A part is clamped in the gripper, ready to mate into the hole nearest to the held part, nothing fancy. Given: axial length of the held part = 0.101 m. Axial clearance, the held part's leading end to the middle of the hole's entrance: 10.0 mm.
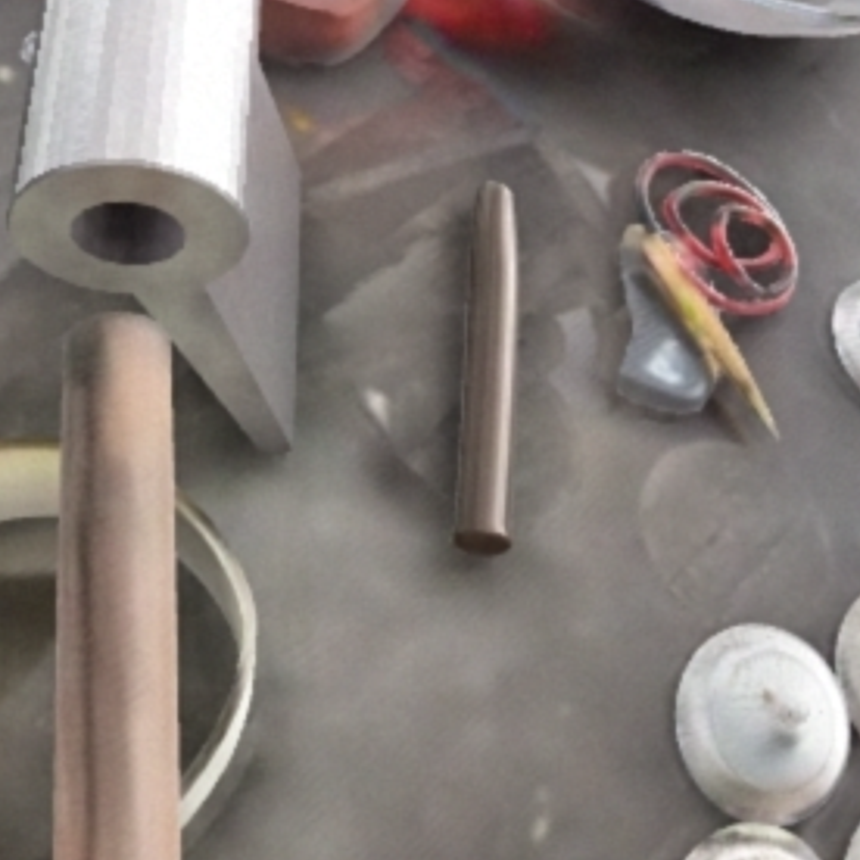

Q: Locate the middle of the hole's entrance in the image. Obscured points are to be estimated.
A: (127, 234)
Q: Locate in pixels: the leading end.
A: (116, 342)
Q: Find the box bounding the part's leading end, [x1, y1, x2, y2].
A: [63, 310, 169, 372]
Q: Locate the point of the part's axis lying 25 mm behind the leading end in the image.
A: (116, 556)
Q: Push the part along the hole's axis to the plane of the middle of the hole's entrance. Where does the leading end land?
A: (123, 263)
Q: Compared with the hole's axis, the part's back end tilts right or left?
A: right
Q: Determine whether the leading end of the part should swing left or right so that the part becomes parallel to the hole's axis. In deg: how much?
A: right, 4 degrees
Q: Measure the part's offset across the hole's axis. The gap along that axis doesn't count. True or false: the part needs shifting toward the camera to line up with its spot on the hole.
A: True
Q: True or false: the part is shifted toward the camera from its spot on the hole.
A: False
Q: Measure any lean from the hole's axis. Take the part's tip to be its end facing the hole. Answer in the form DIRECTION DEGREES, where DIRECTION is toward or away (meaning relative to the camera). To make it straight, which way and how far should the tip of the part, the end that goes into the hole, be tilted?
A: toward 8
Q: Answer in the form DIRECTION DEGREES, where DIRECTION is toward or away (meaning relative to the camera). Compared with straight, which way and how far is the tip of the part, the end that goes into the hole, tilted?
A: away 8
